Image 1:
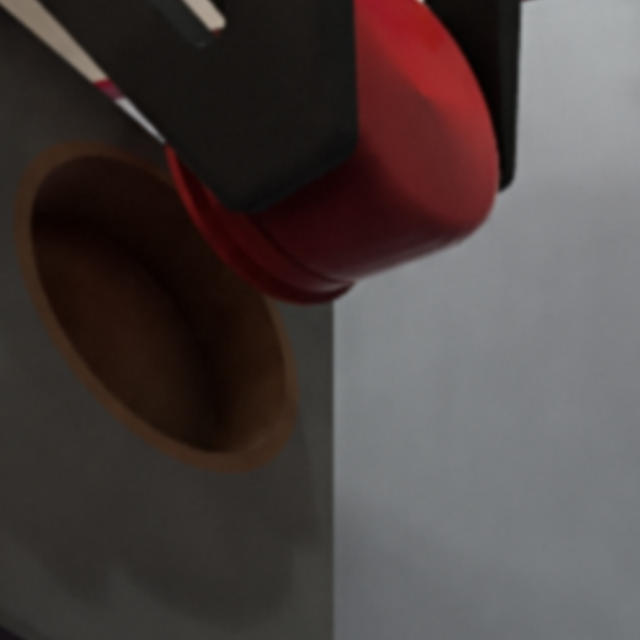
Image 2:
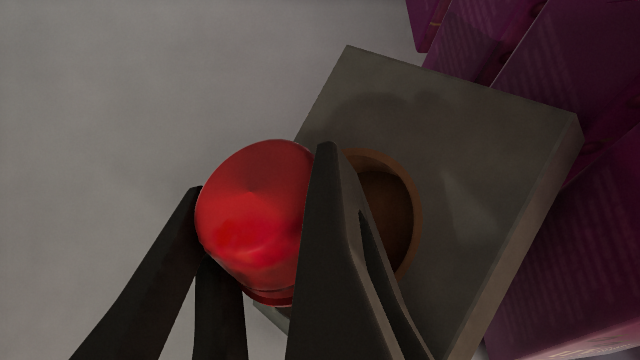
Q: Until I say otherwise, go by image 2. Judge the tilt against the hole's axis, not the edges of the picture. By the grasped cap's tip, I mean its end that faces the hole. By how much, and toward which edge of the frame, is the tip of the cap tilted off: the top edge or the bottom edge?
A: 14° toward the bottom edge

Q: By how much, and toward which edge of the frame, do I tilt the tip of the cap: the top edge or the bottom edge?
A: 14° toward the top edge

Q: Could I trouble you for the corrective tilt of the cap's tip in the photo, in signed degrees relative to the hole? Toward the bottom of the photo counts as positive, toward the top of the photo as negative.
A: -14°

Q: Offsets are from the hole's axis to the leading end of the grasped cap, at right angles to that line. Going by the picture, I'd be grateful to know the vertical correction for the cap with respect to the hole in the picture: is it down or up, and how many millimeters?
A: Up, 8.2 mm

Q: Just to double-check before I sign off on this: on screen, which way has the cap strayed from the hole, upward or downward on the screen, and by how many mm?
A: Downward, 8.2 mm

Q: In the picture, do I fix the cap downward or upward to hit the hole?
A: Fix it upward in the picture.
